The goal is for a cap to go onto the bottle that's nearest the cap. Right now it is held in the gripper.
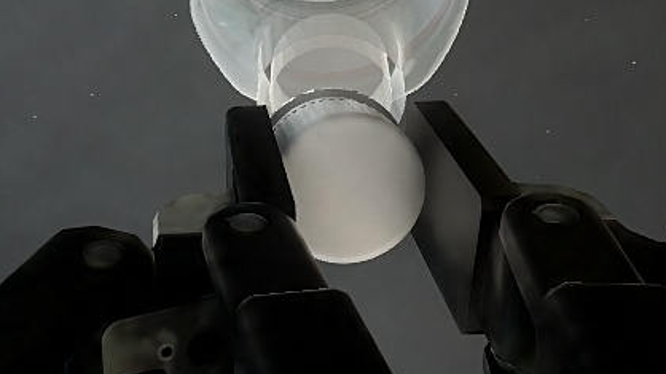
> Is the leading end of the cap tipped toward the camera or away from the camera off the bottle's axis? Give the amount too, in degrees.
Away, 18 deg
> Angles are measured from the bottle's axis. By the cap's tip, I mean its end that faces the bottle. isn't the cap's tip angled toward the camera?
no
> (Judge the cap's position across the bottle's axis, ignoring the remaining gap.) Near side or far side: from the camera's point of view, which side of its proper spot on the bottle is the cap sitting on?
Far side
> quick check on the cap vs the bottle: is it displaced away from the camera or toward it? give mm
away from the camera, 4.9 mm
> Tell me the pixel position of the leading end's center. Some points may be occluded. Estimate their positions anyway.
(328, 163)
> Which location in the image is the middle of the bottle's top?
(330, 99)
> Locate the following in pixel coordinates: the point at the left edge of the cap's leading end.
(250, 169)
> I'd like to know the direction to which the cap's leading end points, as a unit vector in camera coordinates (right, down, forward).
[0.01, -0.21, 0.98]
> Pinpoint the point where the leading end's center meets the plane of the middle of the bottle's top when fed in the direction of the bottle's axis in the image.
(327, 122)
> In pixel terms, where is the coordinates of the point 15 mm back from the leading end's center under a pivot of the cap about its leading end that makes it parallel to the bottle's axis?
(330, 215)
